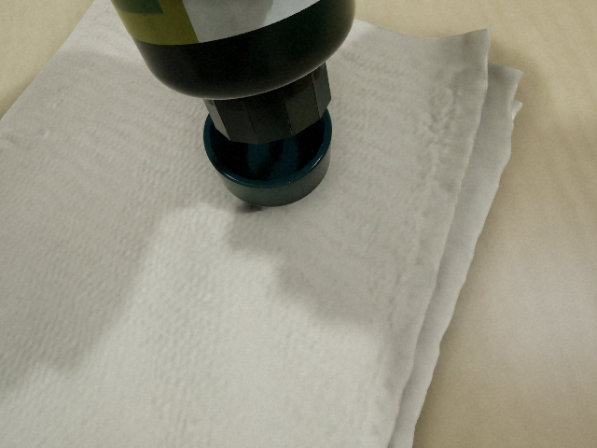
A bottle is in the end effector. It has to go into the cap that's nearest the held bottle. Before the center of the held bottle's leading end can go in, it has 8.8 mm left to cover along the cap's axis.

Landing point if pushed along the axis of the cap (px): (275, 123)

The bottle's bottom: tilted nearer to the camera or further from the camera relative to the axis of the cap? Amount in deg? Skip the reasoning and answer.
21.4° nearer

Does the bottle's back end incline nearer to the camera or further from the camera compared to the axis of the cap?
Further
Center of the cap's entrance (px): (266, 128)
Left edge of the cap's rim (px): (209, 141)
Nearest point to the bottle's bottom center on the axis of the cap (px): (262, 110)

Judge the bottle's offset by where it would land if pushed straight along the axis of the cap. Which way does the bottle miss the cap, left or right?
right

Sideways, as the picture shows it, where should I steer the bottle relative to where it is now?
Further left
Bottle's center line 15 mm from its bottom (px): (256, 52)
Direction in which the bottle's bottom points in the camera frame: [0.20, 0.62, 0.76]

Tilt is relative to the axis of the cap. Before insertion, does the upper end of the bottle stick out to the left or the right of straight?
left
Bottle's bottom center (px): (271, 104)

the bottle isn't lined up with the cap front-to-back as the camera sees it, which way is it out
back, away from the camera

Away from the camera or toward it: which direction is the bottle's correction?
Toward the camera.
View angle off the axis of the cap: 34.1°
